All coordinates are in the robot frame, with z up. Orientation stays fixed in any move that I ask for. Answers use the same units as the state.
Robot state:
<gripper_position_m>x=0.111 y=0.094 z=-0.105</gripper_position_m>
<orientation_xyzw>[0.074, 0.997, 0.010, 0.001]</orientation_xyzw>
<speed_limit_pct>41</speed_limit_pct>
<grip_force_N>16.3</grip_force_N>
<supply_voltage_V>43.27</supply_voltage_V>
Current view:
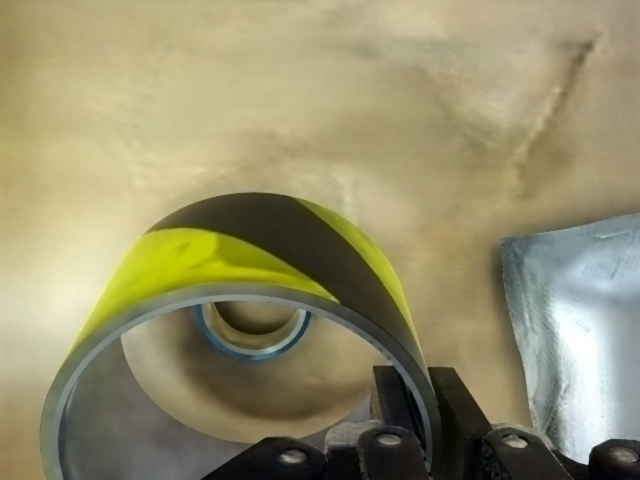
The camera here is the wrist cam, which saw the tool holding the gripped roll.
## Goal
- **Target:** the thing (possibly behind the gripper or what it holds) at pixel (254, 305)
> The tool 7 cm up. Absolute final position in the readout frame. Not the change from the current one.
x=0.111 y=0.094 z=-0.035
